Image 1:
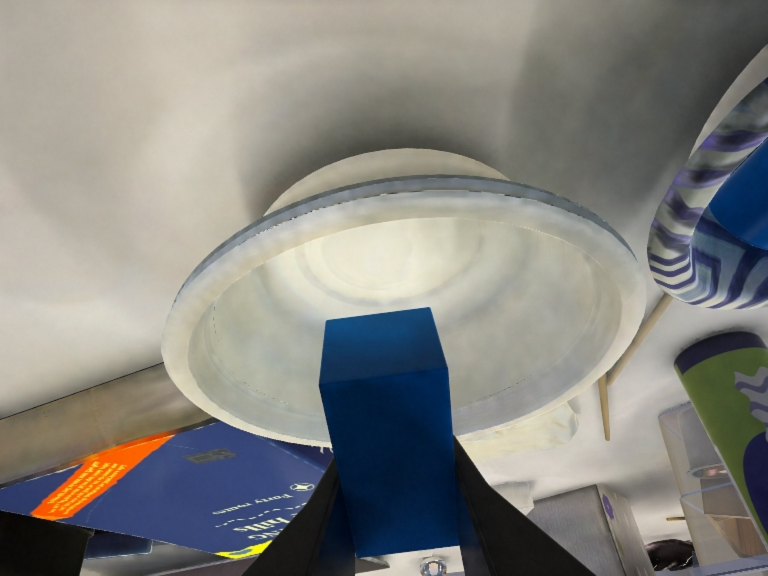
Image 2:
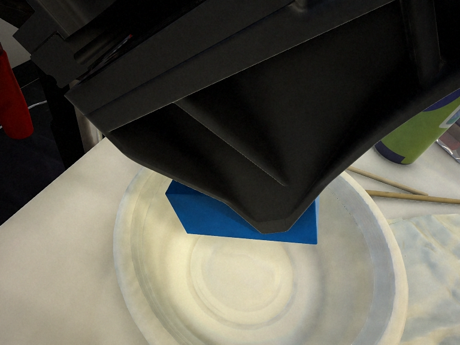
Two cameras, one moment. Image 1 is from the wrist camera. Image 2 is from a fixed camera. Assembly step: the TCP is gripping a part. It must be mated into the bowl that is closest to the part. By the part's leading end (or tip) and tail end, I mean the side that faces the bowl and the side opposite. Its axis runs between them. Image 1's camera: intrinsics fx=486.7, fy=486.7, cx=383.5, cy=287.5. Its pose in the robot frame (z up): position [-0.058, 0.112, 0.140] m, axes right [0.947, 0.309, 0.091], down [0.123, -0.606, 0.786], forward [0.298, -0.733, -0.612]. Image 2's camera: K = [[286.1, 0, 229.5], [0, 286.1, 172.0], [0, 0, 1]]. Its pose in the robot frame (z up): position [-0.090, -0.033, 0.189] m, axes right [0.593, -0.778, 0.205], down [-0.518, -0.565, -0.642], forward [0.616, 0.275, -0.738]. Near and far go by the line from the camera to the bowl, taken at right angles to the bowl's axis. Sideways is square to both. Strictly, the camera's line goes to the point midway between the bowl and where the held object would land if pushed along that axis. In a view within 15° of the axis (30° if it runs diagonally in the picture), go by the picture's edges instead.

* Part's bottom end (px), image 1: (389, 399)
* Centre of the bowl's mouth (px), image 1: (406, 368)
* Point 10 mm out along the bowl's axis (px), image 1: (410, 395)
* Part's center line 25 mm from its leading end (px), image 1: (396, 462)
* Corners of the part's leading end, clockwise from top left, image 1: (325, 319), (430, 305), (444, 465), (356, 476)
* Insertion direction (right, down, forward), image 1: [-0.09, -0.79, 0.61]
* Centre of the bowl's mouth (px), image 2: (268, 226)
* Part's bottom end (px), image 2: (253, 213)
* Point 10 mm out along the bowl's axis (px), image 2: (274, 217)
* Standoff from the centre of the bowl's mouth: 15.8 mm
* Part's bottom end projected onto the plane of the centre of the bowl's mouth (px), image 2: (245, 229)
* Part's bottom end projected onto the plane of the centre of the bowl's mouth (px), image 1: (385, 353)
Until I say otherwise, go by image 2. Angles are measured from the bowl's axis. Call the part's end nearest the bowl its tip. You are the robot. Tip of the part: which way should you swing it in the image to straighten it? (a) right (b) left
b
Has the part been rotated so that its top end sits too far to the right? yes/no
no
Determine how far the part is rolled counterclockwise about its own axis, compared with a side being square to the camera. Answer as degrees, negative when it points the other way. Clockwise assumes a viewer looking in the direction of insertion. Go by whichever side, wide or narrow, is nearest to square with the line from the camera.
-23
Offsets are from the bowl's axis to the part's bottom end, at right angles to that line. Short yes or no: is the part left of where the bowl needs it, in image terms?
Yes
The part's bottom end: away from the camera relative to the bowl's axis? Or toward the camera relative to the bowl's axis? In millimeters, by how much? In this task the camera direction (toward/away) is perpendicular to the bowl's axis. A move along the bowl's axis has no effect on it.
Toward, 9.1 mm
